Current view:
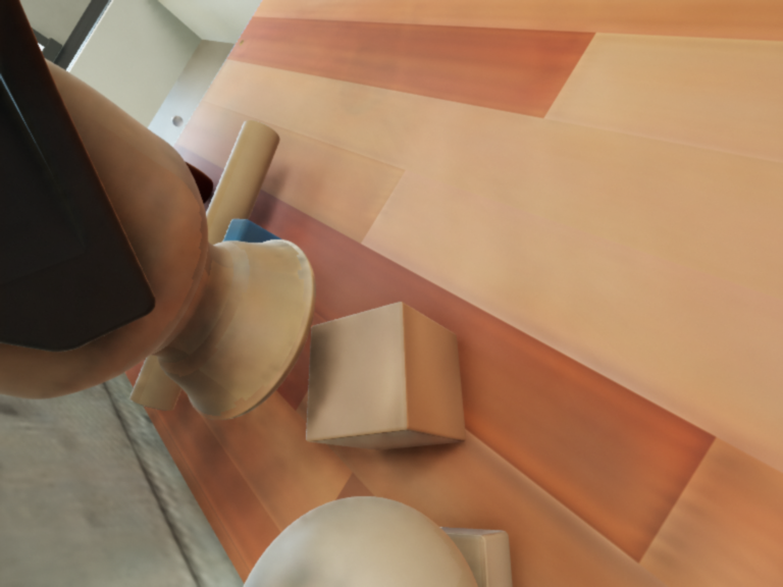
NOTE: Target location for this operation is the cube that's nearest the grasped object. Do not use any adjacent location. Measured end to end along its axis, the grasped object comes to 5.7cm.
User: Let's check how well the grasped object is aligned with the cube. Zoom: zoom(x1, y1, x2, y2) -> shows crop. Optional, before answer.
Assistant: zoom(90, 110, 530, 550)
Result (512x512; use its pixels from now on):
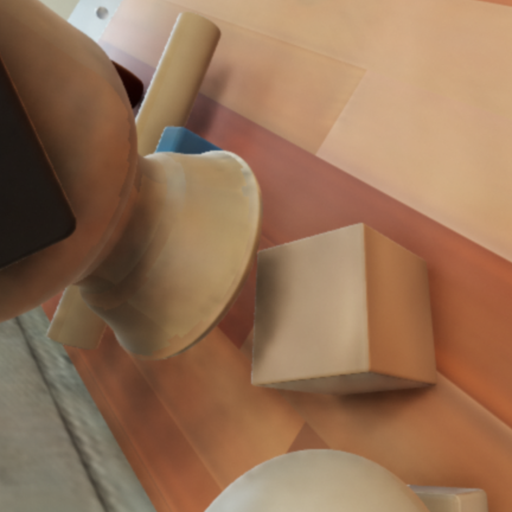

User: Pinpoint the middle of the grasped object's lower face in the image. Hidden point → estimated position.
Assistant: (188, 252)

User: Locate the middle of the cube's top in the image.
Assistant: (306, 303)

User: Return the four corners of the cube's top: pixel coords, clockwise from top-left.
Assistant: (257, 248), (364, 220), (368, 373), (249, 384)

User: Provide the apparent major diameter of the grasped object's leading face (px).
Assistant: 221 px

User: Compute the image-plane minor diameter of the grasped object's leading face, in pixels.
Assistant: 121 px

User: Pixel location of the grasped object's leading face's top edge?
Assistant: (230, 156)

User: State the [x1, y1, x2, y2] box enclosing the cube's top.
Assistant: [249, 220, 368, 384]

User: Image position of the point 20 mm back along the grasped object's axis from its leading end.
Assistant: (90, 211)

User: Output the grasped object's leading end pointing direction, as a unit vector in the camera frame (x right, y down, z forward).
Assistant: [0.58, 0.39, 0.71]

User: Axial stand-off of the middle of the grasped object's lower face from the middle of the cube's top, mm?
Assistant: 20 mm

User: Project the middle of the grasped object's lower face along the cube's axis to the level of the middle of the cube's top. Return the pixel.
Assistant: (258, 277)

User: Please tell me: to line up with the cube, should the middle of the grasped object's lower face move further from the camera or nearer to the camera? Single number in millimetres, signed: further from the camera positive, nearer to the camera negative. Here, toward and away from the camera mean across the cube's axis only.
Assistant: -15

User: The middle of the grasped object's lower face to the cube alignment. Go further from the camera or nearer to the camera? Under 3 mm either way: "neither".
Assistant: nearer

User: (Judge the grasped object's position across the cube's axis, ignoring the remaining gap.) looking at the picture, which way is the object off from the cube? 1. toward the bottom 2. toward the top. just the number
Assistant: 2

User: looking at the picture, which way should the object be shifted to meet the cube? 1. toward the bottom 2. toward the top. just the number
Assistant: 1

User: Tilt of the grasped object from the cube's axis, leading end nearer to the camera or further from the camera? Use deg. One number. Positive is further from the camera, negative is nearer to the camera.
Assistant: -4.4

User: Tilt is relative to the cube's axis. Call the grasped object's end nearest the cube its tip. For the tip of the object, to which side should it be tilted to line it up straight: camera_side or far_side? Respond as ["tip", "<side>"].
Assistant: ["tip", "far_side"]
